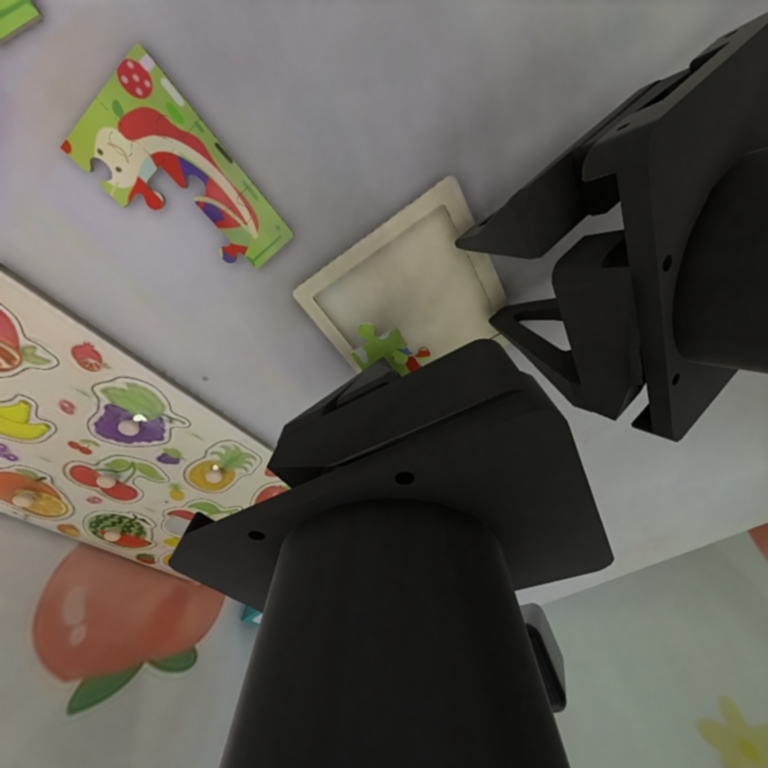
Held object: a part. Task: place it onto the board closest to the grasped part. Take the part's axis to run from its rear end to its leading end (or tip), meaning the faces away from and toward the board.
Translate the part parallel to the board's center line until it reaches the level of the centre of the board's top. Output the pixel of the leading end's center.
[382, 335]
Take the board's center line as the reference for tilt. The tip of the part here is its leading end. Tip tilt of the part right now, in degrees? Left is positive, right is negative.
-8°
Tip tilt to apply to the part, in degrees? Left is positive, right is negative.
+8°
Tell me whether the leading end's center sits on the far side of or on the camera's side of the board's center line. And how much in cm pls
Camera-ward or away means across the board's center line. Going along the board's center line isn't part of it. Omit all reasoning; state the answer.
far side, 0.7 cm
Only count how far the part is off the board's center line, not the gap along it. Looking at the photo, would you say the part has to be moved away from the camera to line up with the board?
No
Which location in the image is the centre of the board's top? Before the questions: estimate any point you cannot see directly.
[413, 314]
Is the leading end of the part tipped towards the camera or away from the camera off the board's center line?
away
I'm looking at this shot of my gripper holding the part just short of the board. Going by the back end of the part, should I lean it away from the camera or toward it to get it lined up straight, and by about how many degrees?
Away from the camera, 5°
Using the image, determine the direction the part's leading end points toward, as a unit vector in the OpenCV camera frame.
[0.09, -0.49, 0.87]
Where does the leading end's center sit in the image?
[387, 361]
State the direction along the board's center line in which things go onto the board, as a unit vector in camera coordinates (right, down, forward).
[-0.08, -0.53, 0.85]
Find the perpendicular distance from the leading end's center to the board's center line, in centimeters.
2.4 cm
